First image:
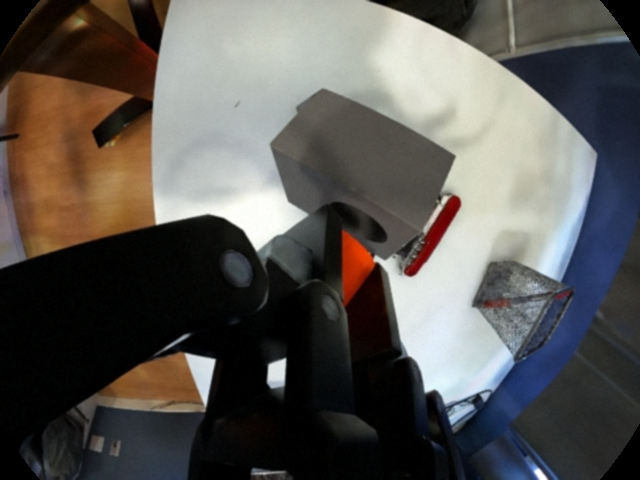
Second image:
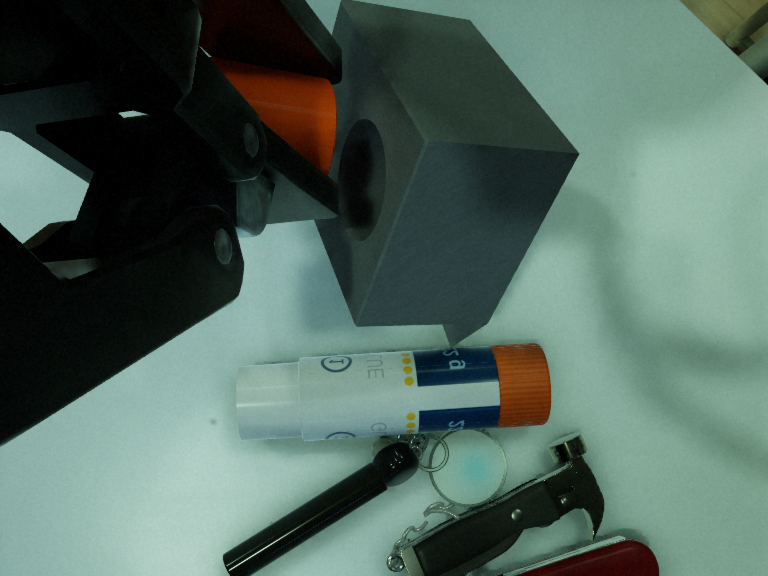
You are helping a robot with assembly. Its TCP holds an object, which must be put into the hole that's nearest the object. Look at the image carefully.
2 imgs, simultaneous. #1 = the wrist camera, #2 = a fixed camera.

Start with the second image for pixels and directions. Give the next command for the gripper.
Swing the object's tail end 4° down in the image and 3° closer to the camera, pivoting on its leading end. Shift the object 7.6 mm down in the image and 5.9 mm farther from the camera. Then guide it straight in.
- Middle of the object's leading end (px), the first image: (344, 245)
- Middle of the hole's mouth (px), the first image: (357, 223)
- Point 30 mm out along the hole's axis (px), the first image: (318, 284)
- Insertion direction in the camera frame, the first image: [0.54, -0.81, 0.21]
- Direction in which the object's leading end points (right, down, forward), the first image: [0.61, -0.76, 0.24]
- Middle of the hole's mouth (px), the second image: (360, 180)
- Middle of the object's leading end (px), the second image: (315, 142)
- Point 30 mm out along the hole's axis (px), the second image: (231, 172)
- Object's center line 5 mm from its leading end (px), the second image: (293, 139)
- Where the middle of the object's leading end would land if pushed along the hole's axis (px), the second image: (372, 147)
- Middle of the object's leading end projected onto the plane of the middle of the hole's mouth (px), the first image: (362, 216)
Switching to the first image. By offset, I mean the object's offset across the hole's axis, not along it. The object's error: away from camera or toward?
Toward the camera.
